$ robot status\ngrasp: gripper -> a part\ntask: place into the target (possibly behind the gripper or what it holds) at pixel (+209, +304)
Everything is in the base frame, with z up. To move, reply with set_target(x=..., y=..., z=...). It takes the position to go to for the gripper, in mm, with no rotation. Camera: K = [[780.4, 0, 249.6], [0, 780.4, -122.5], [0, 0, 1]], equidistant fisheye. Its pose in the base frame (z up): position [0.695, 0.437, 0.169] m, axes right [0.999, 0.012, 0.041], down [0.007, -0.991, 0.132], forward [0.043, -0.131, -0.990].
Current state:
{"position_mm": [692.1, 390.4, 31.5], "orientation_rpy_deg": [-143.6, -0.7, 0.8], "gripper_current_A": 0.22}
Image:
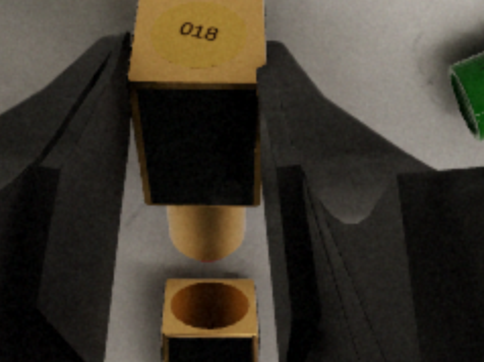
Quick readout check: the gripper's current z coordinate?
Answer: 31.5 mm
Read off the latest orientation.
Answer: [-143.6, -0.7, 0.8]
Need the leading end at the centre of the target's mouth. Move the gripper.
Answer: set_target(x=692.4, y=370.0, z=30.8)
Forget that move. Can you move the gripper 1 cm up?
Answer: set_target(x=692.1, y=390.4, z=41.5)
